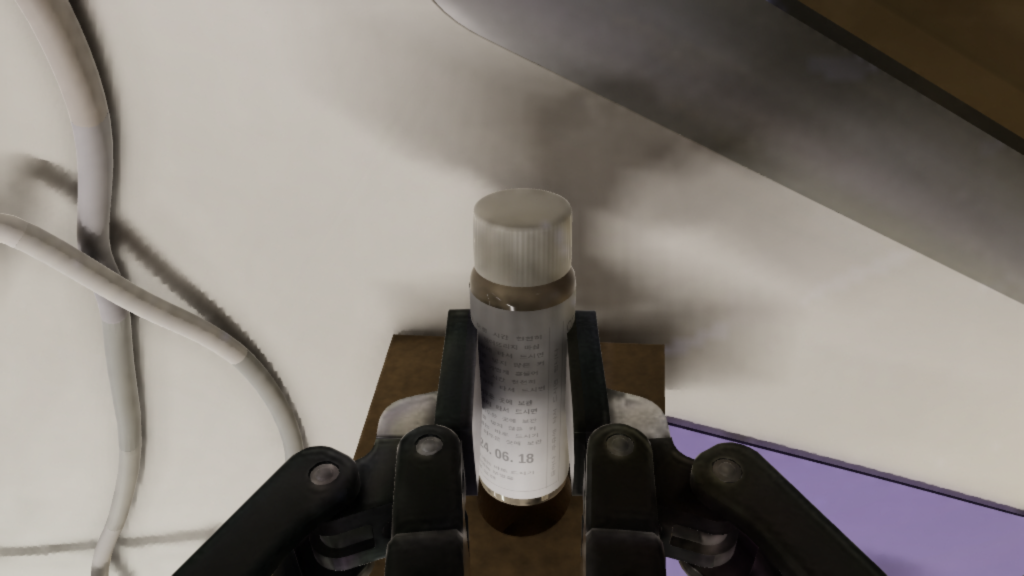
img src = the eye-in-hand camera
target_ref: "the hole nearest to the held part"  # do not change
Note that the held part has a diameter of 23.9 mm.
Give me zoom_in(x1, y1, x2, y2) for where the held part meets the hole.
zoom_in(370, 106, 840, 576)
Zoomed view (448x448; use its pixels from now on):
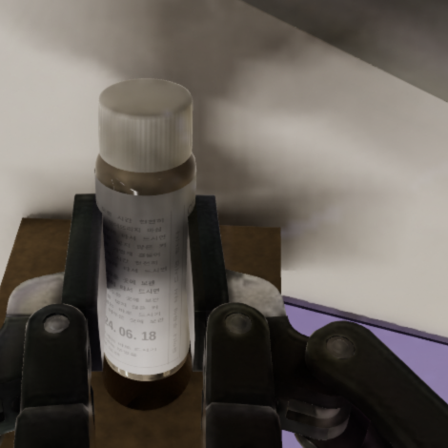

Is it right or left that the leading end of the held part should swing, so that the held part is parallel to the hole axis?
right

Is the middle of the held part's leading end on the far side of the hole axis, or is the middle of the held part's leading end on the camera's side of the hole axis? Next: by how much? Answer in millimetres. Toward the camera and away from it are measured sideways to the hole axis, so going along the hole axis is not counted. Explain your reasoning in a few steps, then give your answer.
Leading end at (146, 352), hole at (146, 367)
Gap along the axis ≈ 5.0 mm
Pushed straight in, it lands at (147, 361)
Its miss has a component of 5.7 px away from the camera
Scale that way ≈ 3.2 px/mm
Offset = 5.7 / 3.2 = 1.8 mm
Final answer: 1.8 mm to the far side

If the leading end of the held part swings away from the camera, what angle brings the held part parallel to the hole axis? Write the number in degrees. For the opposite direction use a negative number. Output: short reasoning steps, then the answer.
If it were straight, the held part would be seen about 30° from end-on
It's seen about 45° from end-on
Its rear end leans 45 - 30 = 15° away from the camera, so its leading end points towards the camera
Final answer: +15

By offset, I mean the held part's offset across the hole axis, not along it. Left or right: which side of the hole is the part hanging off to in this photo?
right

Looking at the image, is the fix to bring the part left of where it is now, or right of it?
The fix is to bring it left.
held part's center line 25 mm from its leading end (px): (145, 281)
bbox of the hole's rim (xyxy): [101, 327, 191, 410]
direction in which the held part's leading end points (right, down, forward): [0.01, 0.86, 0.51]
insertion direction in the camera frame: [0.10, 0.69, 0.71]
